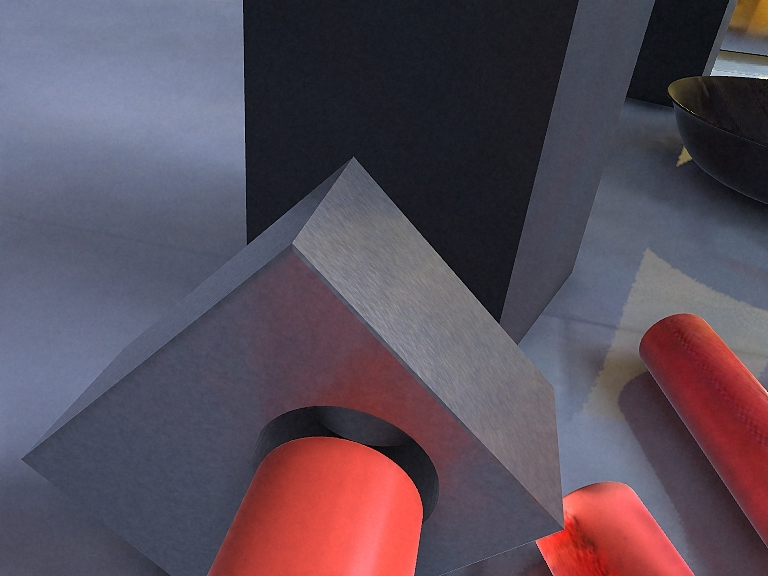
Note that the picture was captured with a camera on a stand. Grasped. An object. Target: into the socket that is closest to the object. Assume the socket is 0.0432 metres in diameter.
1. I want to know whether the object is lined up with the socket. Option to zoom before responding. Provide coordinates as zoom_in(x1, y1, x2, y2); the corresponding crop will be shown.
zoom_in(200, 276, 500, 576)
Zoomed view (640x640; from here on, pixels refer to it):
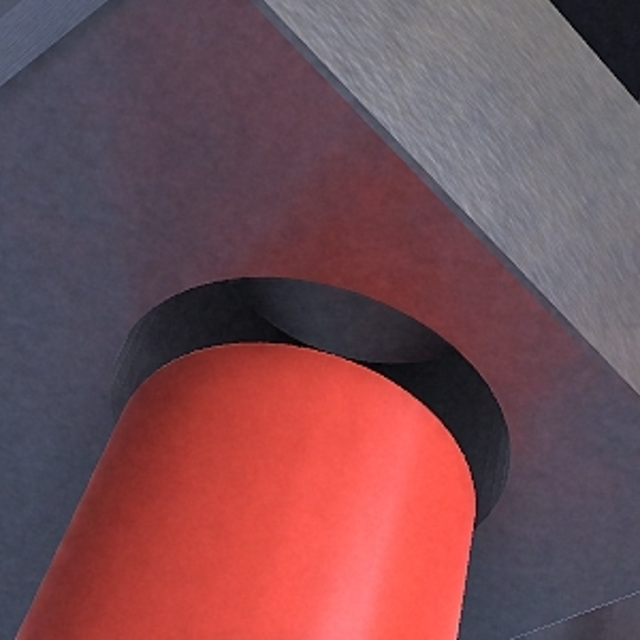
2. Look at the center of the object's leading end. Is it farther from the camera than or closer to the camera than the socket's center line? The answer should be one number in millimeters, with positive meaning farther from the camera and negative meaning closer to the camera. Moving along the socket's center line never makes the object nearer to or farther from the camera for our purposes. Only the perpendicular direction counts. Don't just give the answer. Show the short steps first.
Leading end at (295, 475), socket at (306, 432)
Gap along the axis ≈ 3.3 mm
Pushed straight in, it lands at (303, 450)
Its miss has a component of 17.9 px farther from the camera
Scale that way ≈ 6.37 px/mm
Offset = 17.9 / 6.37 = 2.8 mm
Answer: 2.8
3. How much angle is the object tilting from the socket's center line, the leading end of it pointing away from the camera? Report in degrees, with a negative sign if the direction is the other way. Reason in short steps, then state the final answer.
If it were straight, the object would be seen about 51° from end-on
It's seen about 50° from end-on
Its rear end leans 51 - 50 = 1° closer to the camera, so its leading end points farther from the camera
Answer: 1
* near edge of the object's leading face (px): (335, 347)
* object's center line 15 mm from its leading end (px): (256, 598)
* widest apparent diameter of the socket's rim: 409 px
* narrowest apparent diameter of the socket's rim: 277 px
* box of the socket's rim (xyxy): [111, 277, 510, 569]
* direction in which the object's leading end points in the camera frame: [0.18, -0.48, 0.86]
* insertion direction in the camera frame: [0.18, -0.50, 0.85]
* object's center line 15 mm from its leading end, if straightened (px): (256, 600)
